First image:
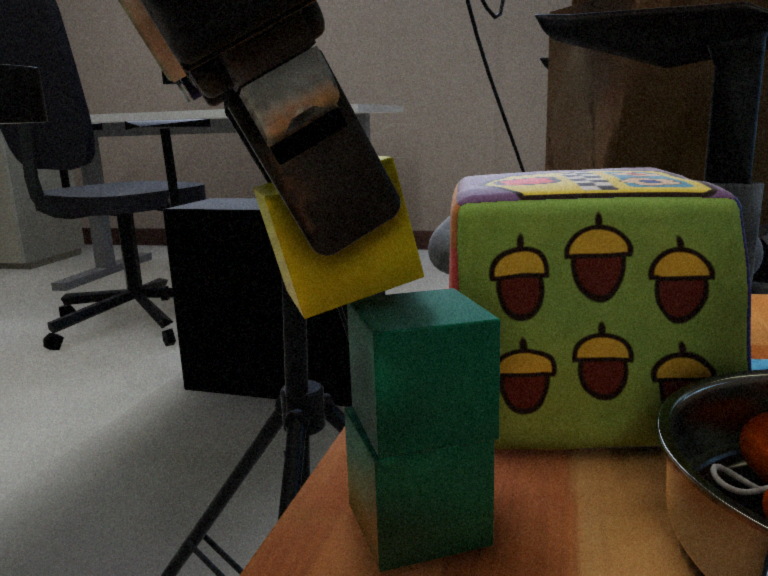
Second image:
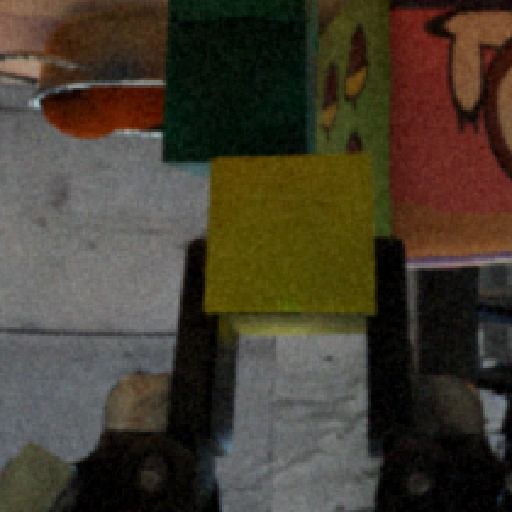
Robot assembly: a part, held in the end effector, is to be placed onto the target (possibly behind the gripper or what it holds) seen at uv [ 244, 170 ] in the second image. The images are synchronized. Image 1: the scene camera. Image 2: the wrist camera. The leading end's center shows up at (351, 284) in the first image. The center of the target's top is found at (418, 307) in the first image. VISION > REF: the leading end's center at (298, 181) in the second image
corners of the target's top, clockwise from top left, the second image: (160, 161), (307, 161), (316, 176), (193, 177)
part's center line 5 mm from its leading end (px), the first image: (345, 265)

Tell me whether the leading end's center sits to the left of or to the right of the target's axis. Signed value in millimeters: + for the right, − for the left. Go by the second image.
11

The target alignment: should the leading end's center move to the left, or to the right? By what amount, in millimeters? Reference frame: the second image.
11 mm left
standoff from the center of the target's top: 4 mm
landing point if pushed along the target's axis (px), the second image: (298, 162)

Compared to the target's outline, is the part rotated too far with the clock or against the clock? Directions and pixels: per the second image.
against

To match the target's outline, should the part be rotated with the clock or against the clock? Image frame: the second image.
with

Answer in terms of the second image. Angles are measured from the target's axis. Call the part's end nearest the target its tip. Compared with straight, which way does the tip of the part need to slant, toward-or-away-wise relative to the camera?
Toward the camera

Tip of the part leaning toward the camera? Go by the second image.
No
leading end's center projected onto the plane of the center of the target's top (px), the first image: (352, 299)

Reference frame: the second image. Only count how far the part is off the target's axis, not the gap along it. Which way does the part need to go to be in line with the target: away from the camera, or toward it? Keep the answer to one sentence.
It needs to go away from the camera.

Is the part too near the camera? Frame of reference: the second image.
Yes
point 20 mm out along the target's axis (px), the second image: (243, 262)
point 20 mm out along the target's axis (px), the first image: (416, 223)

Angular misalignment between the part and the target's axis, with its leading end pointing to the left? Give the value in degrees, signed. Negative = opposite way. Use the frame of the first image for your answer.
-13

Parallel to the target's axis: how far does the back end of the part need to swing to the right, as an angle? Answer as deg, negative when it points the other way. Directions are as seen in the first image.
13
